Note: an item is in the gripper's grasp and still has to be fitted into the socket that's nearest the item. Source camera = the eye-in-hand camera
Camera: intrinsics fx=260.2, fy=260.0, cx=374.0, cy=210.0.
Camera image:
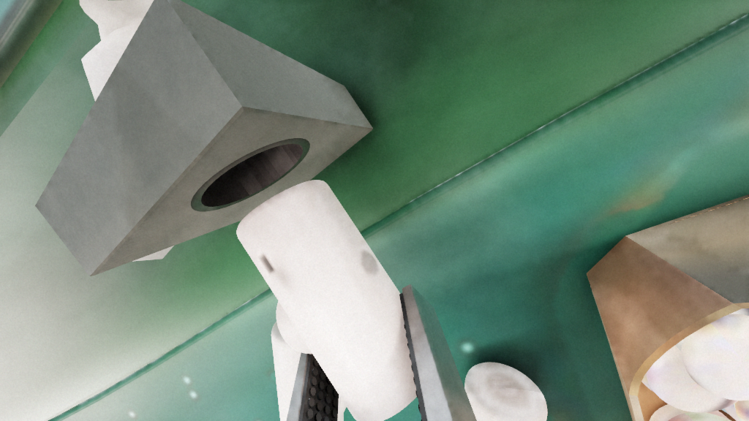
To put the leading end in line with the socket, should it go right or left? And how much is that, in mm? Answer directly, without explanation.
Left, 1.7 mm
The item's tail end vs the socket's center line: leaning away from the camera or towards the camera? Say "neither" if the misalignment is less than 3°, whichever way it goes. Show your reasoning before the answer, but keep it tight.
Leading end at (282, 204)
50 mm back along its center line: (342, 296)
If it were straight, that would be at (344, 293)
The difference has a component of 2.0 px towards the camera
At about 0.52 px/mm, that's 2.0 / 0.52 = 3.8 mm
Its tail end leans asin(3.8 / 50) = 4° that way, so its leading end points away from the camera
So: Towards
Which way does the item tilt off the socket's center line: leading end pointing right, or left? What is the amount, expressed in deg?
Right, 2°
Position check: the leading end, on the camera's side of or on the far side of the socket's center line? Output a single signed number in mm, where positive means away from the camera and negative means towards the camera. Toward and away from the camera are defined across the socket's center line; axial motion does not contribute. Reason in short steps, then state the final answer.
Leading end at (282, 204), socket at (256, 176)
Gap along the axis ≈ 14.8 mm
Pushed straight in, it lands at (263, 178)
Its miss has a component of 4.6 px away from the camera
Scale that way ≈ 0.66 px/mm
Offset = 4.6 / 0.66 = 7.0 mm
So: 7.0
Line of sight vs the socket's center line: 73°
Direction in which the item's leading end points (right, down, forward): [-0.56, -0.83, 0.03]
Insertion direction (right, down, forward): [-0.57, -0.82, -0.05]
